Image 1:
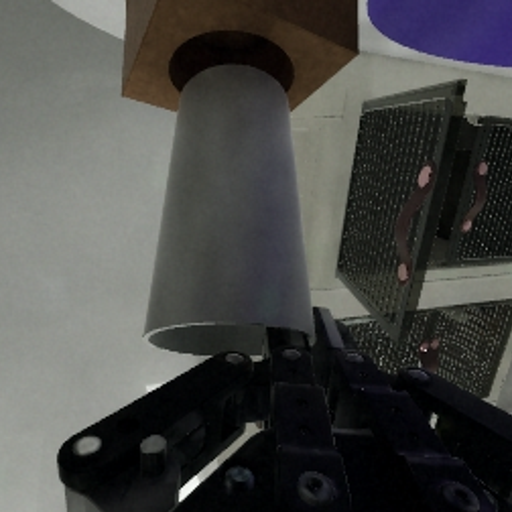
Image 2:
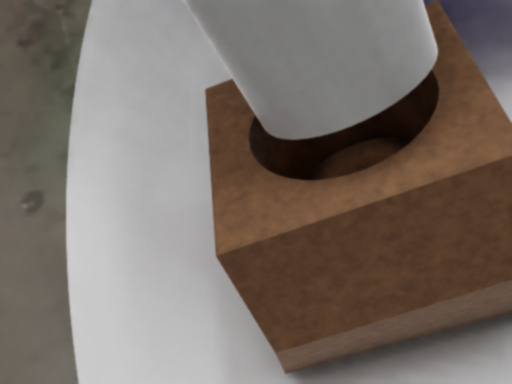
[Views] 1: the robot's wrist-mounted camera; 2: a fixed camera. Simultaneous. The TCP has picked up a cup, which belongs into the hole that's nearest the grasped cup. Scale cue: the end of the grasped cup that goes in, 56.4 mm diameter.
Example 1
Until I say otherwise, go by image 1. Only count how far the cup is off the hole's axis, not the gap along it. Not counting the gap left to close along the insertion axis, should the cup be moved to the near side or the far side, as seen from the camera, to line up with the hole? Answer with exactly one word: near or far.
near
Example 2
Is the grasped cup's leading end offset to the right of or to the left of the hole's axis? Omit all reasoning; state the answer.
right
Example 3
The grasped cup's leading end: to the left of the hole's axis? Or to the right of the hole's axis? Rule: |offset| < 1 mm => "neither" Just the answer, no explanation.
right
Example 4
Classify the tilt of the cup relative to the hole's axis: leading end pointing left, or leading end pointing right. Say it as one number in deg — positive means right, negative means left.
0
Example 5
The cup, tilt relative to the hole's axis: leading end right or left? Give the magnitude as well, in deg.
0 degrees
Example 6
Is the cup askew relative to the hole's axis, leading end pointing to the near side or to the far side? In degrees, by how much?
far side, 12 degrees
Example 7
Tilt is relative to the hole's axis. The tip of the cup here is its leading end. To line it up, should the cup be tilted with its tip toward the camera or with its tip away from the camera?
Tilt it 12° with its tip toward the camera.
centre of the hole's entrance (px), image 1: x=231, y=77
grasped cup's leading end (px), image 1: x=234, y=110
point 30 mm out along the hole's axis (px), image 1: x=229, y=139
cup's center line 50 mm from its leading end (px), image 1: x=232, y=202
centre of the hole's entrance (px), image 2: x=340, y=110
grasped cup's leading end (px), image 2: x=346, y=83
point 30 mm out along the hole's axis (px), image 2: x=307, y=25
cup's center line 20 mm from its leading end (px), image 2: x=317, y=20
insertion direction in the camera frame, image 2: [0.36, 0.69, 0.63]
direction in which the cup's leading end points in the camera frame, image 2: [0.44, 0.77, 0.45]
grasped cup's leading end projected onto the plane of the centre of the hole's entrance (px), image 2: x=358, y=116
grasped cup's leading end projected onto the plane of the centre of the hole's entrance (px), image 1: x=234, y=87
